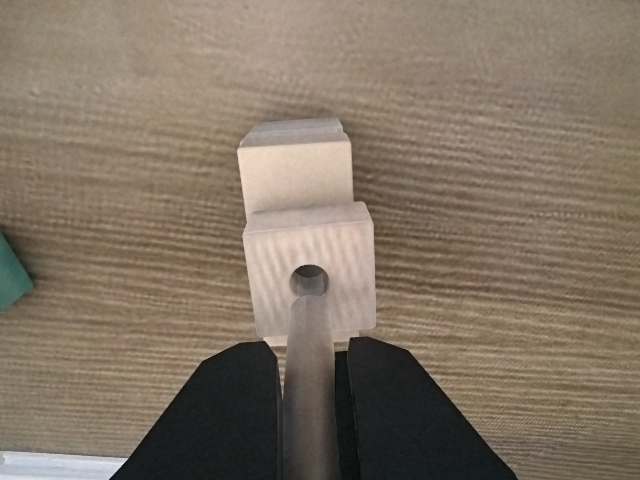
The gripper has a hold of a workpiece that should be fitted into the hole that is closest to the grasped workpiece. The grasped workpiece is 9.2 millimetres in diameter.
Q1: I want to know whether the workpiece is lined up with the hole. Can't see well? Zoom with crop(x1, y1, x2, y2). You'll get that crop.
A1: crop(210, 200, 420, 410)
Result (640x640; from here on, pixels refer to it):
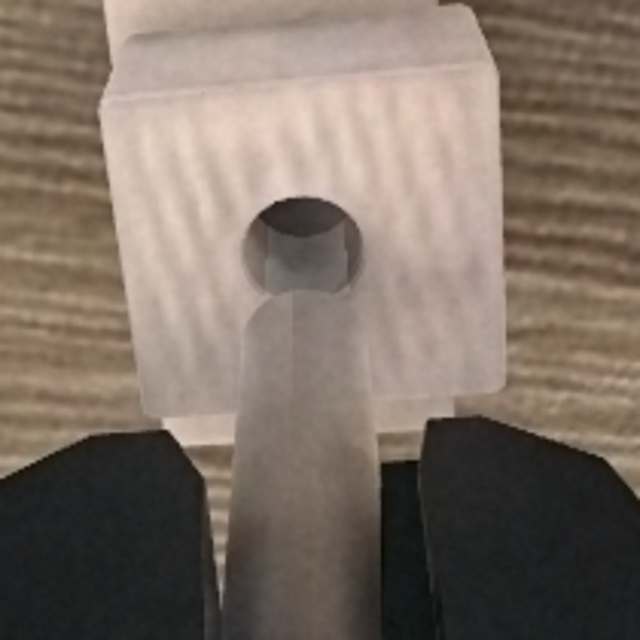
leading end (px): (304, 342)
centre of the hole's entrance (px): (303, 255)
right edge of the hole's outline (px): (364, 254)
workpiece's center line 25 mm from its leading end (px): (306, 573)
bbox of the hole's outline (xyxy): [242, 199, 364, 308]
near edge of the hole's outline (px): (303, 199)
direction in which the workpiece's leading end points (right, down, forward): [-0.02, -0.37, 0.93]
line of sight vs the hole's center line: 27 degrees
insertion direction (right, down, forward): [-0.02, -0.37, 0.93]
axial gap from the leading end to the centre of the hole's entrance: 9 mm
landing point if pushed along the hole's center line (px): (304, 282)
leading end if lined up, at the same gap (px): (303, 313)

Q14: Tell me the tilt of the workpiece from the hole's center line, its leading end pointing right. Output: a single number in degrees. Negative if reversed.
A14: 0

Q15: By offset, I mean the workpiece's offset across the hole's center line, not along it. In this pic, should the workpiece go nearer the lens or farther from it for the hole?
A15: Nearer
